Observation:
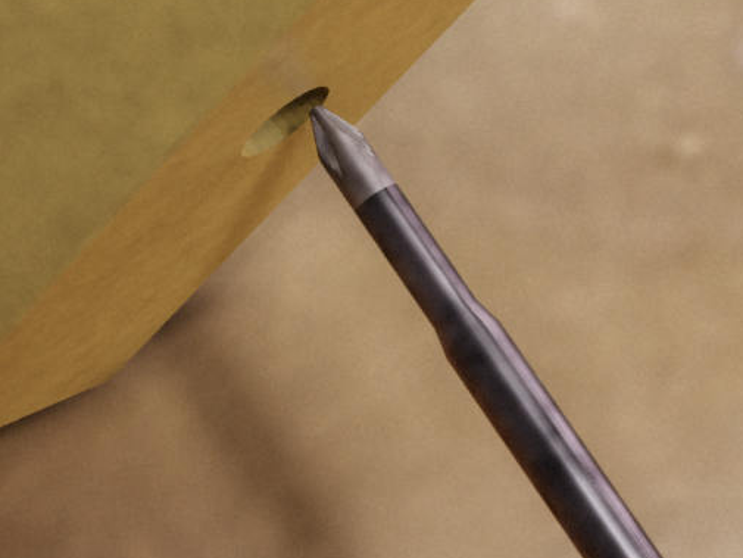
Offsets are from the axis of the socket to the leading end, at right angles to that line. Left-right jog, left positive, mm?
3.0 mm
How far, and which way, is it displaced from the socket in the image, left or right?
3.0 mm right
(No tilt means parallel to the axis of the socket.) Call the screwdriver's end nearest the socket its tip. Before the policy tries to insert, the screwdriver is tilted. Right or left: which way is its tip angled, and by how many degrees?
Right, 4 degrees
